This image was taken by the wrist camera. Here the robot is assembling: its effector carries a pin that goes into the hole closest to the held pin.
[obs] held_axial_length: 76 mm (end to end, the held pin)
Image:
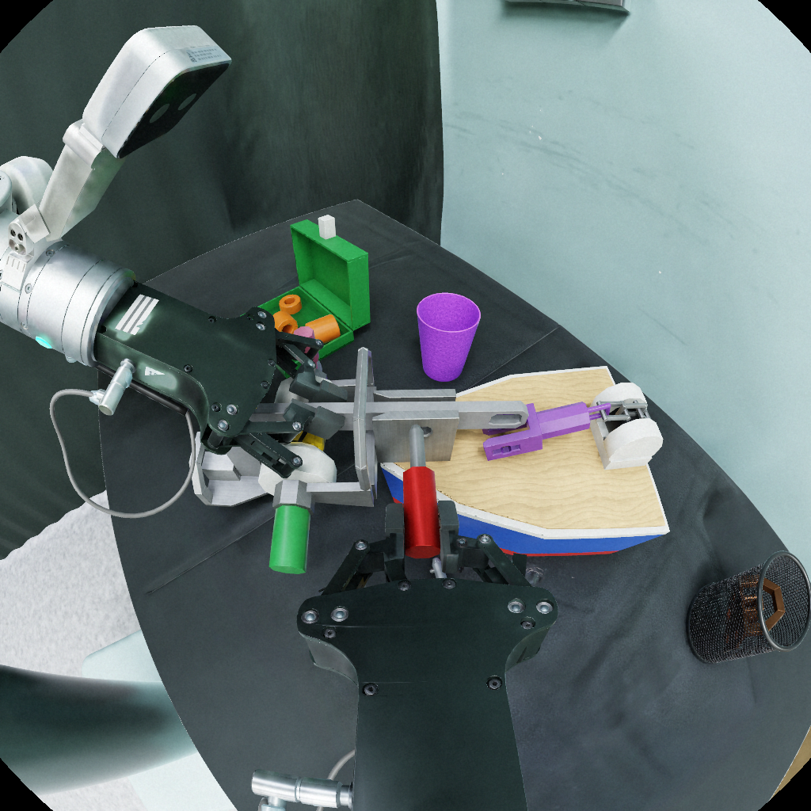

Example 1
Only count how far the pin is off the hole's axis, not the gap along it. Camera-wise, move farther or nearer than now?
Farther
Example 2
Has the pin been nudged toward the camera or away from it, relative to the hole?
Toward it
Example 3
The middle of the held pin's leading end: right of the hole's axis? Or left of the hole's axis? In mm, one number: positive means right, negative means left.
-4.6
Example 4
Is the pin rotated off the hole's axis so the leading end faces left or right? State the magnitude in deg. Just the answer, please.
left, 1°
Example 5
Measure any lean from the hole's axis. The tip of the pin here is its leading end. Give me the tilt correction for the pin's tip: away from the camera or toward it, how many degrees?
Toward the camera, 7°
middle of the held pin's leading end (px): (415, 426)
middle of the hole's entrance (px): (423, 431)
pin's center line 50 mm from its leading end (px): (420, 503)
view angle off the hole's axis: 57°
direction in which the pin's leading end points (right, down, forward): [-0.03, -0.71, 0.70]
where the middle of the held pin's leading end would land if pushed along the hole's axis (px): (415, 422)
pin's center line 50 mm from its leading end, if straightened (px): (419, 508)
